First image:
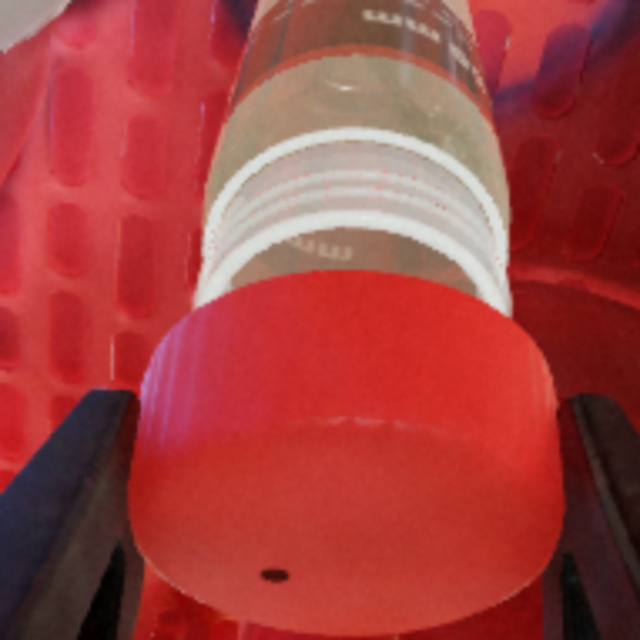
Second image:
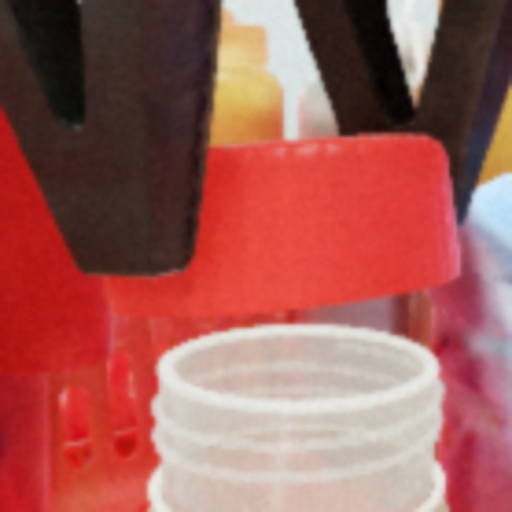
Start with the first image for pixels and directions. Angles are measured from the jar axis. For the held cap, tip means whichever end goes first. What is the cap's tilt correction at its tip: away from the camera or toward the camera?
The tip needs 9° away from the camera.

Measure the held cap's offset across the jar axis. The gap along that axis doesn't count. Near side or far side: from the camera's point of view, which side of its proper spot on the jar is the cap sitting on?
Far side

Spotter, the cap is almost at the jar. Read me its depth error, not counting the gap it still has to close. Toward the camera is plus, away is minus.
-2.3 mm

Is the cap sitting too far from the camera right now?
Yes
